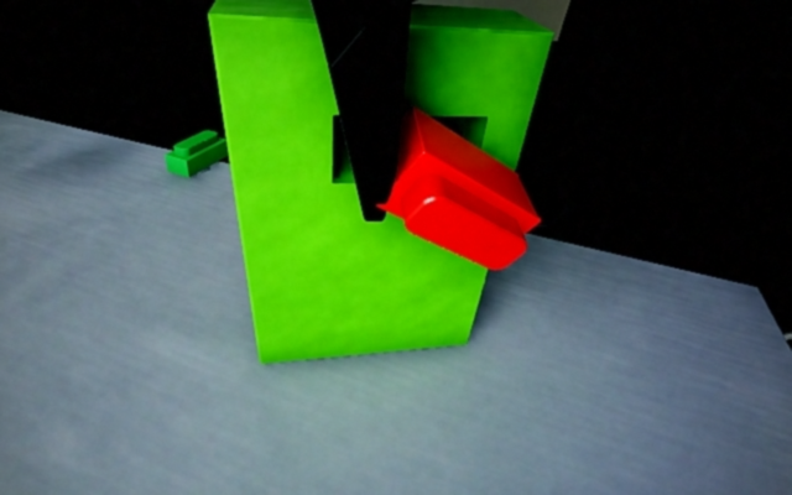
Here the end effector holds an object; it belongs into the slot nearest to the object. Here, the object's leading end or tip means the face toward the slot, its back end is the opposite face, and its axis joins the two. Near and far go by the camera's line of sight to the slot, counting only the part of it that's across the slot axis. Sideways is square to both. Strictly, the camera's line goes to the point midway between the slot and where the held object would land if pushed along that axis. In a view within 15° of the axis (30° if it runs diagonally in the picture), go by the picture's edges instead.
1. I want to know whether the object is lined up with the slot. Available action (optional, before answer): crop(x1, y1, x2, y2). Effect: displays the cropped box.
crop(310, 40, 700, 430)
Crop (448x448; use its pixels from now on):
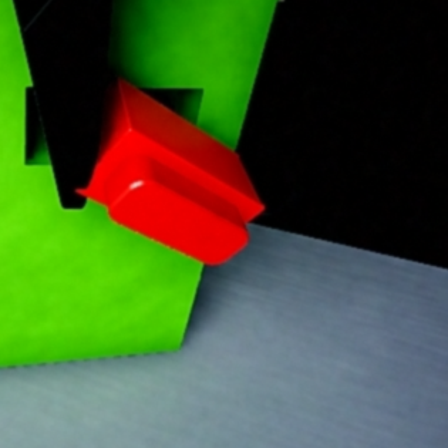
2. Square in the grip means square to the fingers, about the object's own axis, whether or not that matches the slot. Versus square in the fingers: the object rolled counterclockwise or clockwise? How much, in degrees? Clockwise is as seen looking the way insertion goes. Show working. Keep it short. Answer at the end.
Across its leading end, its midline runs from (133, 171) to (184, 118)
Square in the fingers, that would run from (148, 175) to (168, 113)
So it's rolled about 28° clockwise
Answer: 28 deg clockwise
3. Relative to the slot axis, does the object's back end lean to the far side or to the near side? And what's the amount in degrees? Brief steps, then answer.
Leading end at (157, 146)
20 mm back along its center line: (182, 220)
If it were straight, that would be at (192, 204)
The difference has a component of 11.0 px to the far side
At about 4.62 px/mm, that's 11.0 / 4.62 = 2.4 mm
Its back end leans asin(2.4 / 20) = 7° that way, so its leading end points to the near side
Answer: 7 deg to the far side
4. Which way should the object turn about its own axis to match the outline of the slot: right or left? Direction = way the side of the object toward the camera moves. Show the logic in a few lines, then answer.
Across its leading end, its midline runs from (133, 171) to (184, 118)
Matched to the slot, that would run from (150, 175) to (166, 113)
So it's rolled about 31° right
Answer: left
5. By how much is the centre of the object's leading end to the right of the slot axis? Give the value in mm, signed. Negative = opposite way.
5.9
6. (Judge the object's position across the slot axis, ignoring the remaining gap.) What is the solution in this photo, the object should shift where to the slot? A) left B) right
A
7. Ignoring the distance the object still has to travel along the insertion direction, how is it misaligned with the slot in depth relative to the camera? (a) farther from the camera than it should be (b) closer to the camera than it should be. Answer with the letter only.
a
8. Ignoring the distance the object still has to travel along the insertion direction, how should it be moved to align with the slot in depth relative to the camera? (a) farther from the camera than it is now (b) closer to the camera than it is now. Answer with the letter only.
b
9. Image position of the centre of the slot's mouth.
(113, 127)
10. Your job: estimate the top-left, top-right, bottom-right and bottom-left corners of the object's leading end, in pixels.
(116, 73), (241, 155), (189, 202), (65, 135)
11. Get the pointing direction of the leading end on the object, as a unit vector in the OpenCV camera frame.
[-0.13, -0.74, 0.66]
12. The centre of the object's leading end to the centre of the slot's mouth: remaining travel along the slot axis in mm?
6.0 mm
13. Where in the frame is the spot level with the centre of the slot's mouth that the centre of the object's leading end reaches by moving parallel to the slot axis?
(149, 131)
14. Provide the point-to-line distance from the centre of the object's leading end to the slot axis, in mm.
7.6
